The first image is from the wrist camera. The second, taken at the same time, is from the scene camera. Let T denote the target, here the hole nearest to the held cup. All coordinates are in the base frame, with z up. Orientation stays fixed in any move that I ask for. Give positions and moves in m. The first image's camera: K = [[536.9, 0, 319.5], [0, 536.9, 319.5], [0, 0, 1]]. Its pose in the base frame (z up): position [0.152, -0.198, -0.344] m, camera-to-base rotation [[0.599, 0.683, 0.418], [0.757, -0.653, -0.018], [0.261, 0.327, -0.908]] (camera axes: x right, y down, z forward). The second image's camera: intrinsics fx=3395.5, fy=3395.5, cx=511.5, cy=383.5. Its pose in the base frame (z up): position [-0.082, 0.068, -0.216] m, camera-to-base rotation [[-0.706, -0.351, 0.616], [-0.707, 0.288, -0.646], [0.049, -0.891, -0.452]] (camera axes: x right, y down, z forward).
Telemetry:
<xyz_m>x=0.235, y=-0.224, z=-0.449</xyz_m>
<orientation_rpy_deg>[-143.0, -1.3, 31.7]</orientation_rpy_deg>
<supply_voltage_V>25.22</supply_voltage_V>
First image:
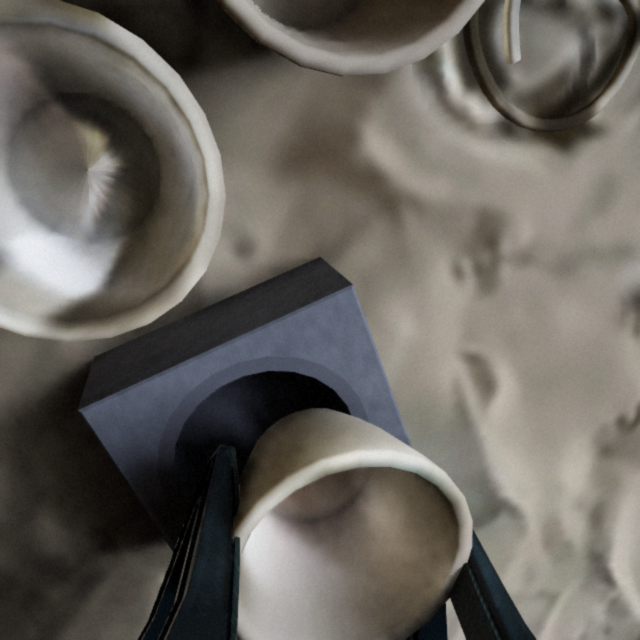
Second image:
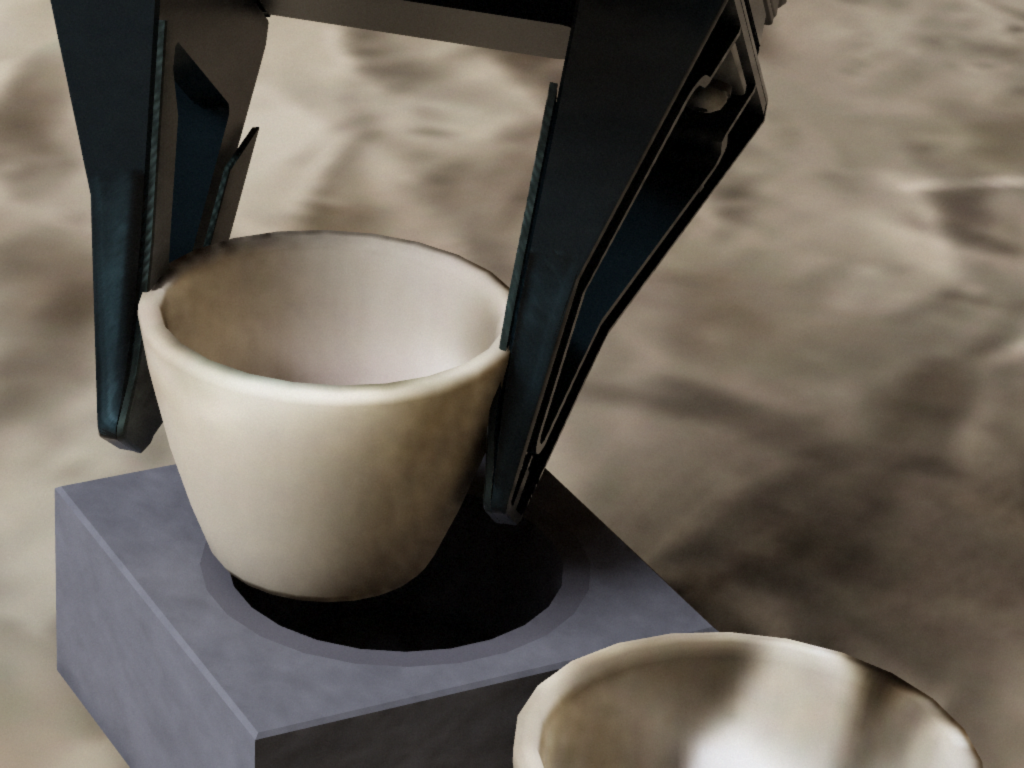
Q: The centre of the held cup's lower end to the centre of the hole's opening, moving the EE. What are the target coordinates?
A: x=0.226, y=-0.231, z=-0.450
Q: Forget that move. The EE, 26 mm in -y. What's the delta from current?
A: x=0.000, y=-0.026, z=0.000
